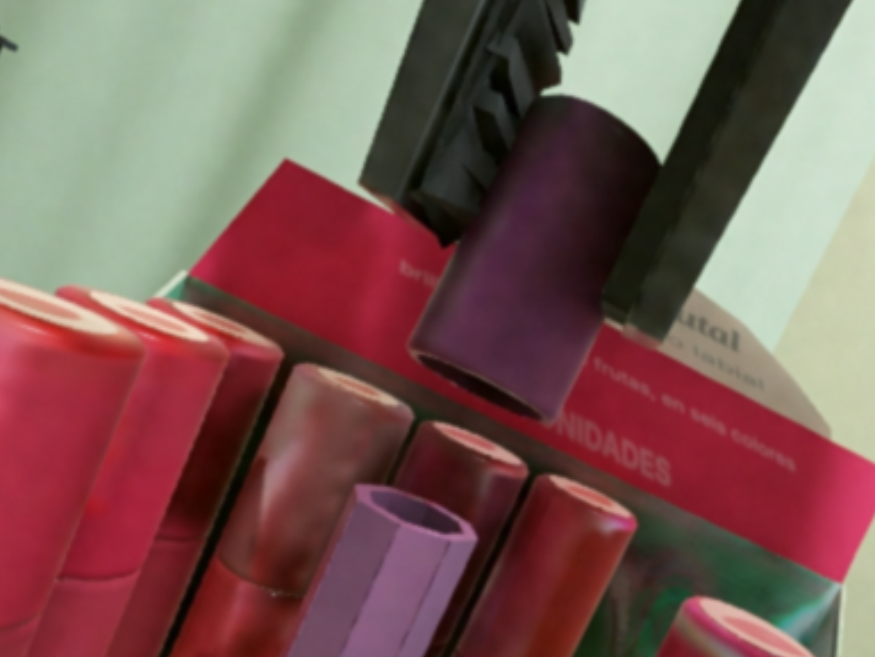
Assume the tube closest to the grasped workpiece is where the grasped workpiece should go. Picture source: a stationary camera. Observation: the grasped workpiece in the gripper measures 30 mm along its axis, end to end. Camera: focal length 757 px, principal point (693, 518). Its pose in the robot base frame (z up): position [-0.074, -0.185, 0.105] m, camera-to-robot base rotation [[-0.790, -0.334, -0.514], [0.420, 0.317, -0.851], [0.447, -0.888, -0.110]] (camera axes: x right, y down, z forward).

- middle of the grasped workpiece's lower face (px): (481, 389)
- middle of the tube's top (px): (417, 512)
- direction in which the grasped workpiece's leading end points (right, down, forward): [-0.41, 0.91, -0.09]
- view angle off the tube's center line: 76°
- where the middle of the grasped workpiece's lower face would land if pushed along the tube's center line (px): (429, 501)
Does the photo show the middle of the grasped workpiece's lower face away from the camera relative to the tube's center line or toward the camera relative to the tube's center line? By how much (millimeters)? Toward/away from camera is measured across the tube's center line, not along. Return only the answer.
away, 6.4 mm
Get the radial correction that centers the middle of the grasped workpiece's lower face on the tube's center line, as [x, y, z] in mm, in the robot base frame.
[2.0, 6.1, 0.0]
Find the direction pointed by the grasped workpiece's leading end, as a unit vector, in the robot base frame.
[0.07, 0.19, -0.98]
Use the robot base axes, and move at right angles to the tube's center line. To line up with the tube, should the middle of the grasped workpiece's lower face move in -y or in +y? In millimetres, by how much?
+y, 6.1 mm
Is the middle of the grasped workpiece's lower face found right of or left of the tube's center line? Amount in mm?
right, 0.6 mm
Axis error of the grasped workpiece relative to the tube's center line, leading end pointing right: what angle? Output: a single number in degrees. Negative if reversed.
-2
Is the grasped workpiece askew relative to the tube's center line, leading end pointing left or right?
left
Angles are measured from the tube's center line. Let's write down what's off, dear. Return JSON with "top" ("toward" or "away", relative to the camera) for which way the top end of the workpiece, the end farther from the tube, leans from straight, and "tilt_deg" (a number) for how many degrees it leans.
{"top": "away", "tilt_deg": 12}
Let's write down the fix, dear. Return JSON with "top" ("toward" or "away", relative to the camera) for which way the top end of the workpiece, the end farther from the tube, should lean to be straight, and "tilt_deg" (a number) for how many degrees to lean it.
{"top": "toward", "tilt_deg": 12}
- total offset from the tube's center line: 6.4 mm
